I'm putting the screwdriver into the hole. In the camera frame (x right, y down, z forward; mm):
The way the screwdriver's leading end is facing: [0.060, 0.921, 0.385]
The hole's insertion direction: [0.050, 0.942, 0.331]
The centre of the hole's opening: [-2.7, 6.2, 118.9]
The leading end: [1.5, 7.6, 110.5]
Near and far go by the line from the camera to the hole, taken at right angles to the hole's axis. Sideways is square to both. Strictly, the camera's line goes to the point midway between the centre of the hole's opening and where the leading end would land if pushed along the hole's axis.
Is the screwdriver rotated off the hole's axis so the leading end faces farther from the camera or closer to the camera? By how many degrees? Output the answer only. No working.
farther, 3°

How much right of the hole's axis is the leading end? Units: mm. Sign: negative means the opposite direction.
4.0

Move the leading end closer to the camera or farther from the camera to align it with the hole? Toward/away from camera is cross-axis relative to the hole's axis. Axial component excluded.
farther

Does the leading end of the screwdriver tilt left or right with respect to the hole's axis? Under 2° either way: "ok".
ok
